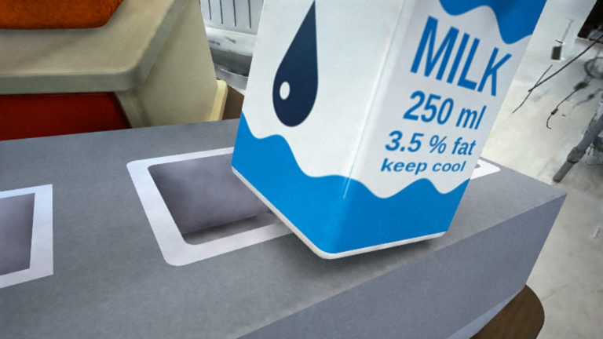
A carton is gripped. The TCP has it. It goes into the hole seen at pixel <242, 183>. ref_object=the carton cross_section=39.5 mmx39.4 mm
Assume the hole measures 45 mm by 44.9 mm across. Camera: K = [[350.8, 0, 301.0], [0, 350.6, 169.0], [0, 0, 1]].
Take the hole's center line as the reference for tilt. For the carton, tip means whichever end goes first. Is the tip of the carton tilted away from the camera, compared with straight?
No

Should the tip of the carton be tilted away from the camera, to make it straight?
Yes

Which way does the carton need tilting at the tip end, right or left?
Right

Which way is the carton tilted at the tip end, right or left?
Left

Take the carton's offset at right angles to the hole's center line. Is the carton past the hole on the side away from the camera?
No

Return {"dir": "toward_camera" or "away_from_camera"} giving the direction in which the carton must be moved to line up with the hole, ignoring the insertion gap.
{"dir": "away_from_camera"}

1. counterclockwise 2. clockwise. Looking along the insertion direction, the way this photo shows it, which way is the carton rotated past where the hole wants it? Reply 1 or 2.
1

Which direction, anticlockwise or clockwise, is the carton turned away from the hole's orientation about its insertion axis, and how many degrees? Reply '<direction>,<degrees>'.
anticlockwise,2

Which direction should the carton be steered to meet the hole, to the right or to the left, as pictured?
It should be steered to the left.
